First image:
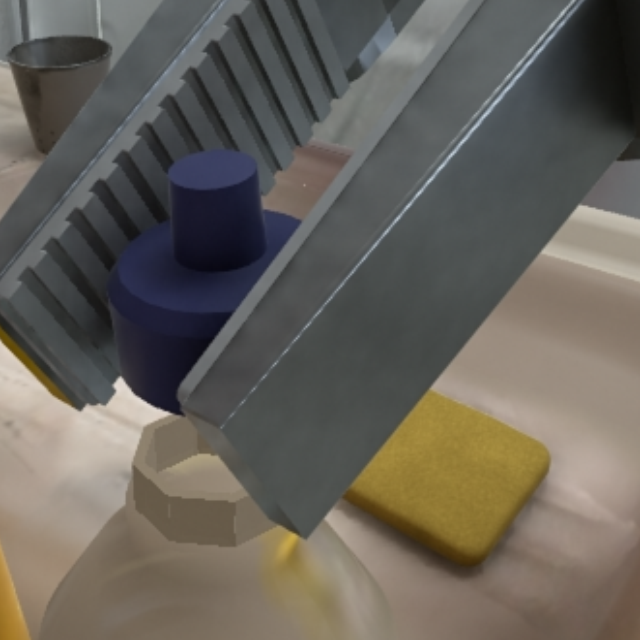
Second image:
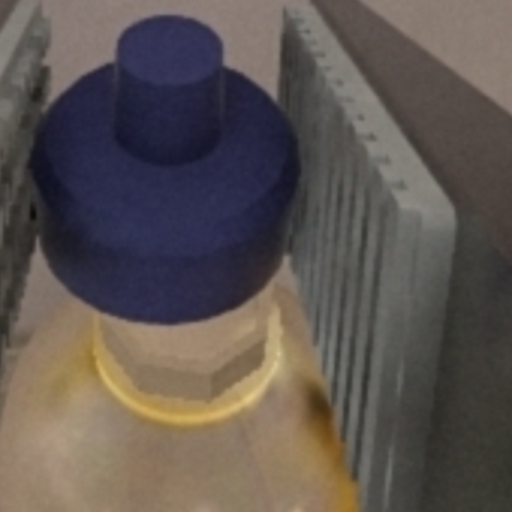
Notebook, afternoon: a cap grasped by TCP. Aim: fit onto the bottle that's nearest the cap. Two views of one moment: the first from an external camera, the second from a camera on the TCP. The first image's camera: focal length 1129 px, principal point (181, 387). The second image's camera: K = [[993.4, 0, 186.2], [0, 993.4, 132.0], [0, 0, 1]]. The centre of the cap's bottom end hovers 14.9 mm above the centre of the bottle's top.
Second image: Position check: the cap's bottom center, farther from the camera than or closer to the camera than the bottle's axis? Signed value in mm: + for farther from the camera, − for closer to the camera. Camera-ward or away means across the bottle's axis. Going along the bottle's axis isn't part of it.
-0.5

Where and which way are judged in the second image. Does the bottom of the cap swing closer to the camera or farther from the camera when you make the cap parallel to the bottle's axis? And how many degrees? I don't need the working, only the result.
farther, 4.2°

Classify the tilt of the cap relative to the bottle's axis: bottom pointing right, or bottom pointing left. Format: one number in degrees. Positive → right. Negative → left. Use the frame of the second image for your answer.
-1.5
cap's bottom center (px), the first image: (230, 350)
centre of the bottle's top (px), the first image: (213, 449)
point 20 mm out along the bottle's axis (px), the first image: (209, 304)
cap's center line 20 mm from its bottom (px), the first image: (214, 187)
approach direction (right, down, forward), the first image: [0.04, 0.83, 0.56]
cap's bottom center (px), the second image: (164, 218)
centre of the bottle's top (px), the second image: (188, 293)
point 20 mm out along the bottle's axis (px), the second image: (191, 182)
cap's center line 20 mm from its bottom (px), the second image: (169, 66)
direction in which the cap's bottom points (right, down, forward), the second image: [-0.04, 0.70, 0.71]
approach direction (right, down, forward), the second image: [-0.01, 0.65, 0.76]
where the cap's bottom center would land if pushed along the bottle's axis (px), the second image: (164, 297)
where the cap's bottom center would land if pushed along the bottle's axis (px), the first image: (231, 456)

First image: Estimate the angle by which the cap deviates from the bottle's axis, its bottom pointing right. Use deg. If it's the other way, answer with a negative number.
4.1

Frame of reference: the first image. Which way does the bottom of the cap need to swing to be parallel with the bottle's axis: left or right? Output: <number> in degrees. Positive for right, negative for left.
-4.1
